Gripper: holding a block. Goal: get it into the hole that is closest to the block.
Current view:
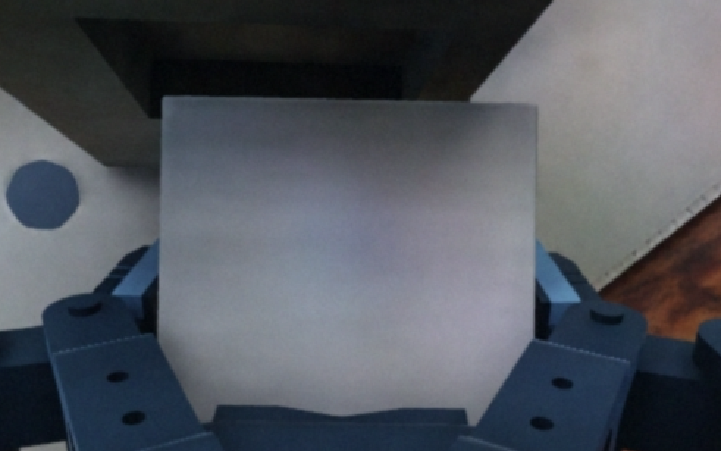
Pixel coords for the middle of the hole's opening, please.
(274, 83)
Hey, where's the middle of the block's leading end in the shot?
(352, 139)
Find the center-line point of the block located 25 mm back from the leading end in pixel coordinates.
(349, 267)
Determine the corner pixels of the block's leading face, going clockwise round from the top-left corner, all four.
(161, 94), (539, 102), (477, 168), (229, 164)
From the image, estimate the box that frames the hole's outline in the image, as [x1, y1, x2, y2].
[72, 17, 457, 124]
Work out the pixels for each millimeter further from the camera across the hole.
1.6
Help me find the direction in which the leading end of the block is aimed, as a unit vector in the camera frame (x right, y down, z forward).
[0.02, -1.00, 0.00]
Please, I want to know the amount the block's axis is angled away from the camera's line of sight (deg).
78
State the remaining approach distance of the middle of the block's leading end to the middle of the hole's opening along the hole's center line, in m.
0.011 m
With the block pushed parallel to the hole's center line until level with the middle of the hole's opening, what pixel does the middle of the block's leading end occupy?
(352, 83)
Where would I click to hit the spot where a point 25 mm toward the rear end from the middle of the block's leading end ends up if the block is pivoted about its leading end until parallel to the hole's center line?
(352, 267)
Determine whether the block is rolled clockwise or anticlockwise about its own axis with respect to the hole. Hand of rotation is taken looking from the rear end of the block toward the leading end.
anticlockwise
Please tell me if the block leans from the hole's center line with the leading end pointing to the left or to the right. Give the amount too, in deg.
1° right
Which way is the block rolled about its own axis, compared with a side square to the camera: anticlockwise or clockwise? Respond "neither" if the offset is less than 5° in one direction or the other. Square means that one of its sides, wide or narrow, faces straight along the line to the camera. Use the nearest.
neither
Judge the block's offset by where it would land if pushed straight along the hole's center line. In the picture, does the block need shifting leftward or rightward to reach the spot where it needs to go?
It needs shifting leftward.
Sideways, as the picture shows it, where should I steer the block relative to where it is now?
Further left
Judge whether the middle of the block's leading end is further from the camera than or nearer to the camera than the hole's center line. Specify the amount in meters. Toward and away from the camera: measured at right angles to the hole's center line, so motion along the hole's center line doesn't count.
0.001 m nearer
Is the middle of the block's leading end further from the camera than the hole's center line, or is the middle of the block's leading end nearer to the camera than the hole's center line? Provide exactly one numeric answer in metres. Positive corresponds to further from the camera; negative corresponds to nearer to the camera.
-0.001
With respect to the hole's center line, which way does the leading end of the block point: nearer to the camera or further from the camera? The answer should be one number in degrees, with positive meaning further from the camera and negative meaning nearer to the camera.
-1
